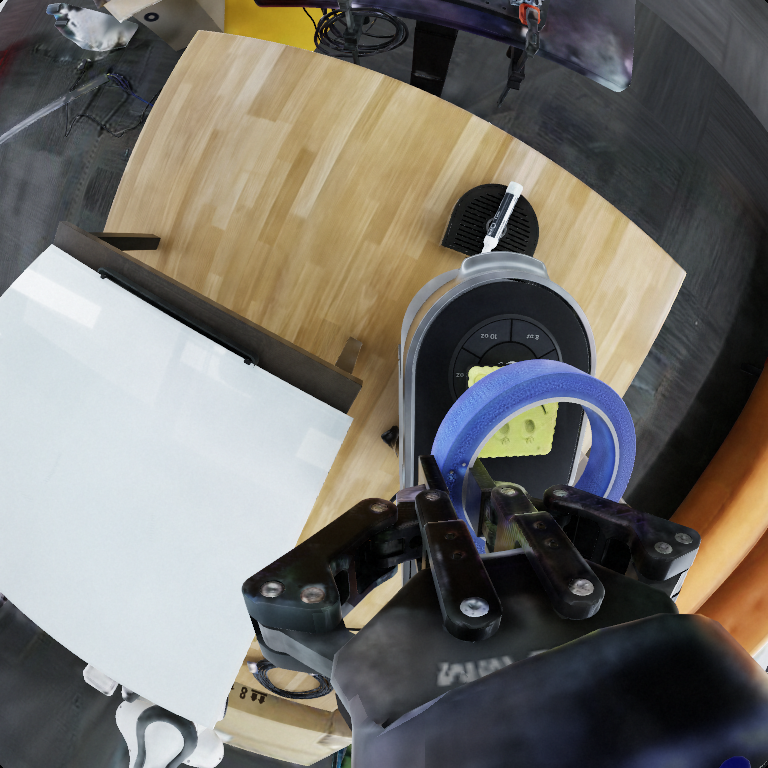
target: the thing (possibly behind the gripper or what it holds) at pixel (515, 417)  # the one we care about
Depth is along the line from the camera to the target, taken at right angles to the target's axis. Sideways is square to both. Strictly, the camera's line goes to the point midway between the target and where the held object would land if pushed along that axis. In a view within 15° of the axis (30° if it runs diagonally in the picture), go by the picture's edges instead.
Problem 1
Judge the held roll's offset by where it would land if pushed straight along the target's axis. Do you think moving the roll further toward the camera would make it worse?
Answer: No

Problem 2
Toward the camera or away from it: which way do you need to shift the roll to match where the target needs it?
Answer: Toward

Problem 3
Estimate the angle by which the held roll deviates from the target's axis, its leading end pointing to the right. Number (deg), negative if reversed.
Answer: -4

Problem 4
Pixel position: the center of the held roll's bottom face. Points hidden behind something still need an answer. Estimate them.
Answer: [528, 458]

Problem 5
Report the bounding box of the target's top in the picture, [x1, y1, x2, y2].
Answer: [467, 373, 563, 459]

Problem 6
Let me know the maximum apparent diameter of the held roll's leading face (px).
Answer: 198

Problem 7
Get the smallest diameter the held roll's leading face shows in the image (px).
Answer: 159

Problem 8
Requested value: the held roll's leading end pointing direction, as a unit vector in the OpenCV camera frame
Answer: [-0.02, -0.27, 0.96]

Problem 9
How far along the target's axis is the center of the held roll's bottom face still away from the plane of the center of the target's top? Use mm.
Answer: 22 mm

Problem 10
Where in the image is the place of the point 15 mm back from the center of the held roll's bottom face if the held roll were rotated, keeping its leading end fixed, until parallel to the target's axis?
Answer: [537, 473]

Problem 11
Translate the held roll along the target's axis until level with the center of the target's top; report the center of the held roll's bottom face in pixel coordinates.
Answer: [515, 439]
